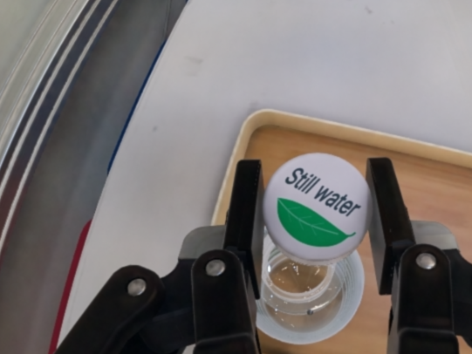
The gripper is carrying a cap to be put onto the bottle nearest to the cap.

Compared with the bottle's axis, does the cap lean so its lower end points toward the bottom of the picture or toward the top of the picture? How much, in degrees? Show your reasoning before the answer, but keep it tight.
Lower end at (316, 214)
10 mm back along its center line: (317, 208)
If it were straight, that would be at (317, 206)
The difference has a component of 2.3 px toward the bottom of the picture
At about 3.28 px/mm, that's 2.3 / 3.28 = 0.7 mm
Its upper end leans asin(0.7 / 10) = 4° that way, so its lower end points toward the top of the picture
Answer: 4° up
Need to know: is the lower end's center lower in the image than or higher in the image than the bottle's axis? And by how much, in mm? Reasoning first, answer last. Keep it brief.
Lower end at (316, 214), bottle at (296, 259)
Gap along the axis ≈ 5.6 mm
Pushed straight on, it lands at (316, 218)
Its miss has a component of 41.5 px toward the top of the picture
Scale that way ≈ 3.01 px/mm
Offset = 41.5 / 3.01 = 13.8 mm
Answer: 13.8 mm higher
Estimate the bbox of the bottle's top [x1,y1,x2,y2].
[256, 221, 336, 299]
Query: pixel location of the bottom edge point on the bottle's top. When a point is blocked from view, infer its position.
(295, 299)
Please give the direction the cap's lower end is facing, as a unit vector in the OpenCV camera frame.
[-0.07, 0.27, 0.96]
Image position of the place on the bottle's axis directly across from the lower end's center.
(295, 257)
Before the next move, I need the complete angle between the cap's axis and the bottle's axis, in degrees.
4
